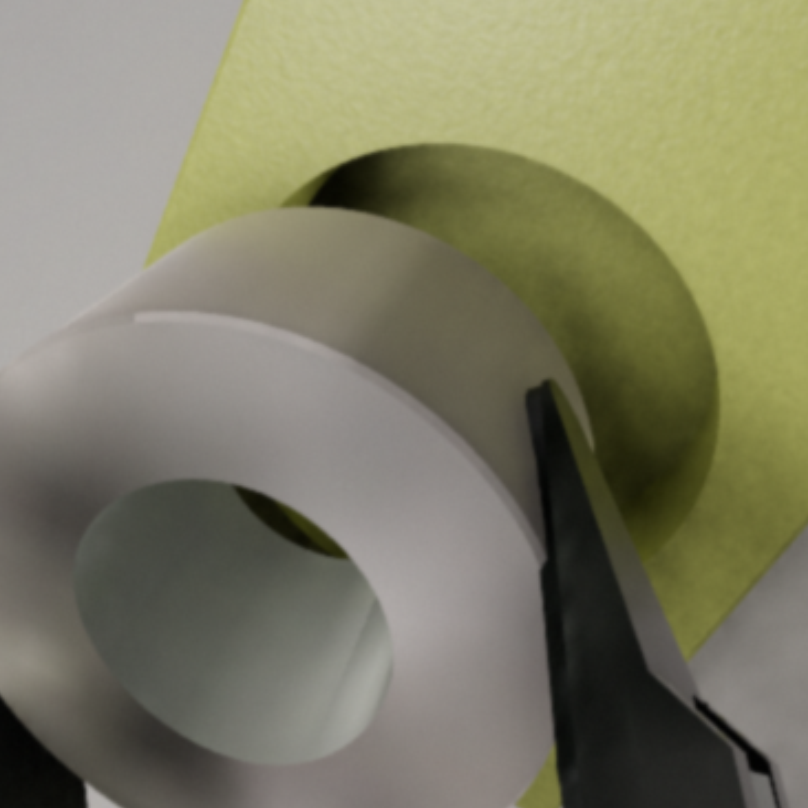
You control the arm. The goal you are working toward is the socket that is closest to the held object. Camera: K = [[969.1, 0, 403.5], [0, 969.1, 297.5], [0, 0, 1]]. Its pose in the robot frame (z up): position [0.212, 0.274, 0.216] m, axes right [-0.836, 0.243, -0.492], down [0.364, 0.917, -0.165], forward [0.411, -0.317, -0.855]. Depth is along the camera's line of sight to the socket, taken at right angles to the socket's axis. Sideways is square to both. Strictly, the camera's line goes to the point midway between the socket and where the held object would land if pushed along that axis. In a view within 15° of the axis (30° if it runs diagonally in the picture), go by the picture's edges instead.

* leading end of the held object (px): (335, 451)
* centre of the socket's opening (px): (451, 396)
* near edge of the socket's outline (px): (593, 187)
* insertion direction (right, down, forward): [0.29, -0.34, 0.89]
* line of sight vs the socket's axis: 30 deg
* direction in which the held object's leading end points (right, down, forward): [0.25, -0.36, 0.90]
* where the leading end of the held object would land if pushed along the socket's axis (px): (357, 421)

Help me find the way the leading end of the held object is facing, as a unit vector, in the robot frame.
[0.03, -0.56, -0.83]

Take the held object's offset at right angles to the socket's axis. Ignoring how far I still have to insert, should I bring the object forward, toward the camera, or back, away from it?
I should bring it forward.

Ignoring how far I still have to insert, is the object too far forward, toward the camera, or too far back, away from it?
It's too far back.

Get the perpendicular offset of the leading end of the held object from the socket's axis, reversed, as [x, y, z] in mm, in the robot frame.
[-13.5, 1.1, -0.7]

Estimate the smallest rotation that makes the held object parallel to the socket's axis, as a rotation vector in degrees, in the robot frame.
[2, 2, -1]

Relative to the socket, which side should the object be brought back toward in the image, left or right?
Right

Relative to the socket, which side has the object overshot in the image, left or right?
Left
